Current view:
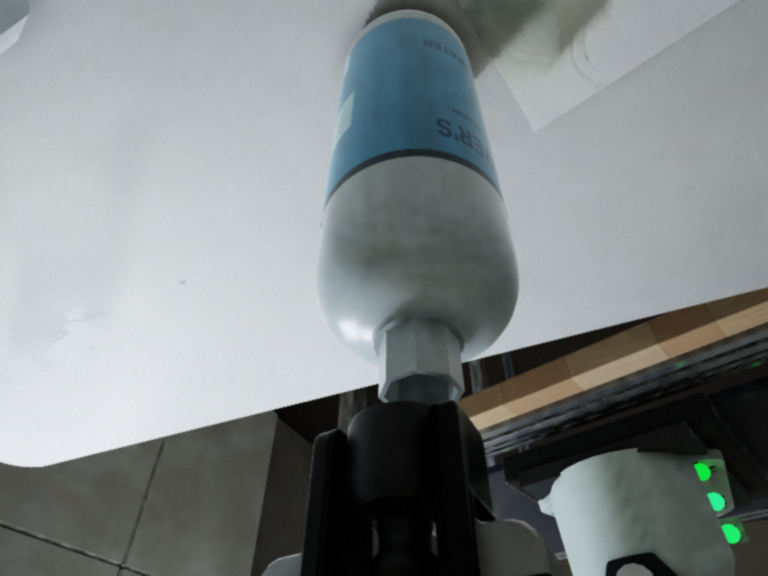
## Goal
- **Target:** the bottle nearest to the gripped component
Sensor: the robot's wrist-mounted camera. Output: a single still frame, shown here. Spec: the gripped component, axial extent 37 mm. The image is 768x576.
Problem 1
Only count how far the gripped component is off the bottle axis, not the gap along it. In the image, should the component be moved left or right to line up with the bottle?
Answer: Right
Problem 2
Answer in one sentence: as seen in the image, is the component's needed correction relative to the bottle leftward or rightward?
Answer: Its needed correction is rightward.
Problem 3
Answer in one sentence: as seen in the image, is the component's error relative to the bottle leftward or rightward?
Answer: Its error is leftward.
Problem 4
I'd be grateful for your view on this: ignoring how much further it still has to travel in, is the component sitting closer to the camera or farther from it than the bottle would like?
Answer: farther
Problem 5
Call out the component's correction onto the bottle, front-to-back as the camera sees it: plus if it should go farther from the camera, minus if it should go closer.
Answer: -4.0 mm
